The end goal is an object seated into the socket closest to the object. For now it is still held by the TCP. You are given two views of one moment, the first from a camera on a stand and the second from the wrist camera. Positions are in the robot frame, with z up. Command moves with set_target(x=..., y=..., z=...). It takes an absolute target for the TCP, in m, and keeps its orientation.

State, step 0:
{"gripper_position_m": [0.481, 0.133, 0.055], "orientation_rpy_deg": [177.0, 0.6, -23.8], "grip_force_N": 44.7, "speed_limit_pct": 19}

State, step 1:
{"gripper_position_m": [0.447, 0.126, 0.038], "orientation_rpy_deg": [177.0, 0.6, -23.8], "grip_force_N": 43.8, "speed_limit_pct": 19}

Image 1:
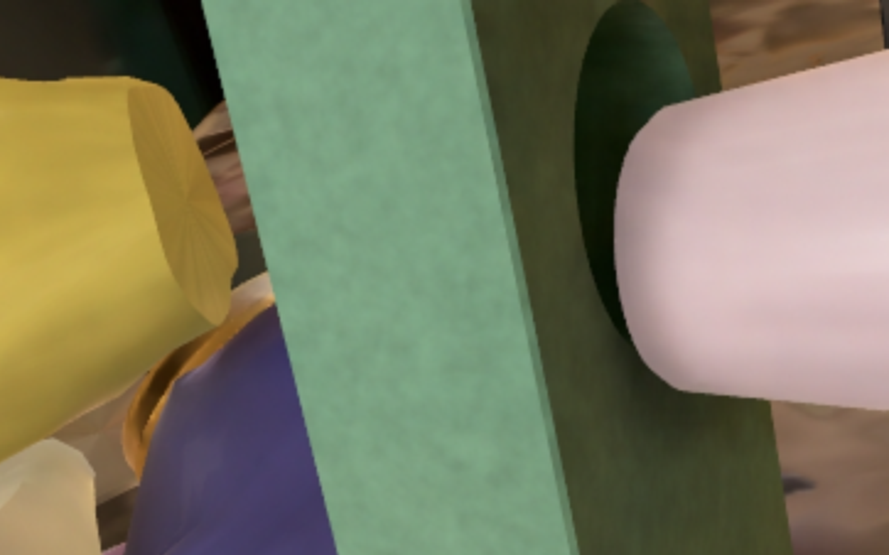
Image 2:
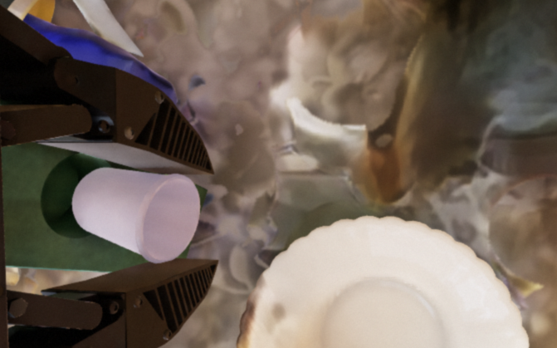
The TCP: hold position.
set_target(x=0.447, y=0.126, z=0.038)
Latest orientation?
[177.0, 0.6, -23.8]
